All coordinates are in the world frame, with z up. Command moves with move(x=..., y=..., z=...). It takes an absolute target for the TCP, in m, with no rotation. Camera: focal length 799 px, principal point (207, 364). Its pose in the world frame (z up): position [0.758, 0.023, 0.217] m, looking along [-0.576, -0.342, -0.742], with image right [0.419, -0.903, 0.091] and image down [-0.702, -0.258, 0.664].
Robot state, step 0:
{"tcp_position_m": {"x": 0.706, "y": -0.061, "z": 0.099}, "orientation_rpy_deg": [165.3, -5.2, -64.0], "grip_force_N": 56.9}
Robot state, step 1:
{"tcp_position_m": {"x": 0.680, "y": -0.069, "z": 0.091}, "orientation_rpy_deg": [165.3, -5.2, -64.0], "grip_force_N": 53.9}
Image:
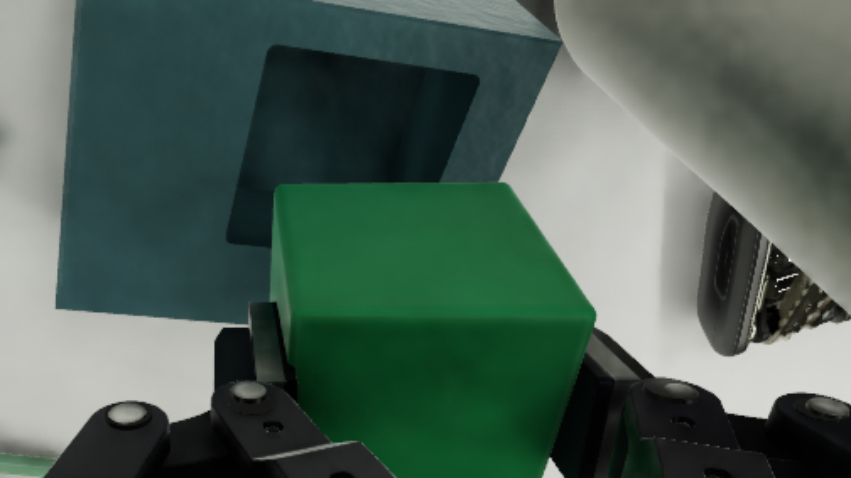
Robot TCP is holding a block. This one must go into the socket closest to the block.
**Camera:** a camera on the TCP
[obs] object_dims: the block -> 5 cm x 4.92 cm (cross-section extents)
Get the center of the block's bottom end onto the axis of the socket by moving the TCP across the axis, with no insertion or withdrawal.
move(x=0.692, y=-0.060, z=0.091)

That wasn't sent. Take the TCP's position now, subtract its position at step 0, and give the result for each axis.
{"x": -0.026, "y": -0.008, "z": -0.008}
